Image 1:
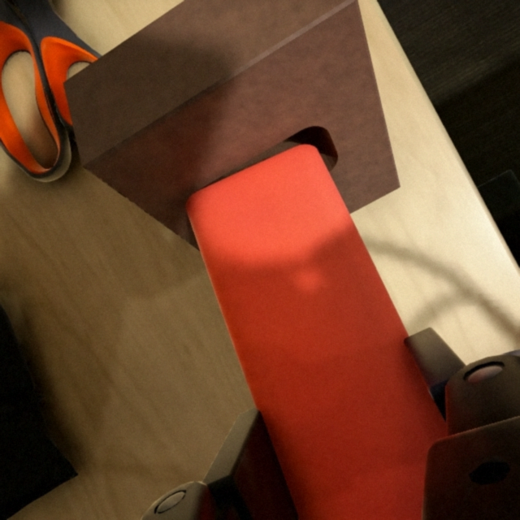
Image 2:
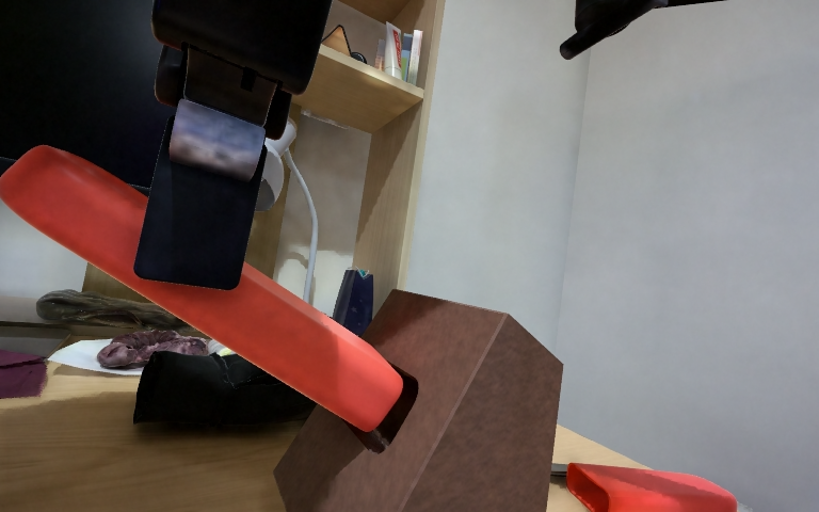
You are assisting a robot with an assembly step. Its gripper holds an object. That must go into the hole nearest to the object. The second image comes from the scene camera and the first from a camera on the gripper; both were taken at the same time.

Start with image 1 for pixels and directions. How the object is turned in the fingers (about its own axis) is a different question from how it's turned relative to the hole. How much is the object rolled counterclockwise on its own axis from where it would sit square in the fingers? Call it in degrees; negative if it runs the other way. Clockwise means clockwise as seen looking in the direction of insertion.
-6.2

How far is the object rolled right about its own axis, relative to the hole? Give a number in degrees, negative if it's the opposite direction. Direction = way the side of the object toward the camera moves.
+7.5

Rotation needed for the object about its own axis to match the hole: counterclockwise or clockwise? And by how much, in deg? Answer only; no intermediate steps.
7.5° counterclockwise

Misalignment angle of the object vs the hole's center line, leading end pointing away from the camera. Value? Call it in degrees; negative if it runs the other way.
+0.3

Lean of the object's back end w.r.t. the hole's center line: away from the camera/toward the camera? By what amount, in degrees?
0.3° toward

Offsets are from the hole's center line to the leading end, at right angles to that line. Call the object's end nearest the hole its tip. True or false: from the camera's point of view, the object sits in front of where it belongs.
True

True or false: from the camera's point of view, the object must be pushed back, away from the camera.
True

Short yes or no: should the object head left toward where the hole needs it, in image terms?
No

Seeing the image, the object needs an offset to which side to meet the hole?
The right

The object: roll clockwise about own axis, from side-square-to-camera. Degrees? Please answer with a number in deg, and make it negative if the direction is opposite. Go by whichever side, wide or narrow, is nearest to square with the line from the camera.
-2.1

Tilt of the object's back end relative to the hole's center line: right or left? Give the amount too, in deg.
0.9° left

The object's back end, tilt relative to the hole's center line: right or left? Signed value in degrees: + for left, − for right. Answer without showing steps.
+0.9
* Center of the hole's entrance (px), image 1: [263, 182]
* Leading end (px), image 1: [254, 187]
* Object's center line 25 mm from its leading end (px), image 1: [283, 255]
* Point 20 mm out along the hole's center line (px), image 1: [287, 234]
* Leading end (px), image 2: [368, 383]
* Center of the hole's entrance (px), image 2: [371, 395]
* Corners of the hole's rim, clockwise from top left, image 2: [365, 347], [425, 383], [379, 463], [328, 403]
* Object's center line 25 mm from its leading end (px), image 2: [314, 348]
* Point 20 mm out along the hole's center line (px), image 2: [327, 368]
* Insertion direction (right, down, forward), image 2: [0.69, 0.60, 0.41]
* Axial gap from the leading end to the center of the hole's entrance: 2 mm
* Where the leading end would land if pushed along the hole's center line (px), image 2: [372, 385]
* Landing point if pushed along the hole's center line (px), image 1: [252, 183]

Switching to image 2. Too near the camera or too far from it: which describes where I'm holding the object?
Too far from it.

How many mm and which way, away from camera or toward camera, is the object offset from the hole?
3 mm away from the camera.
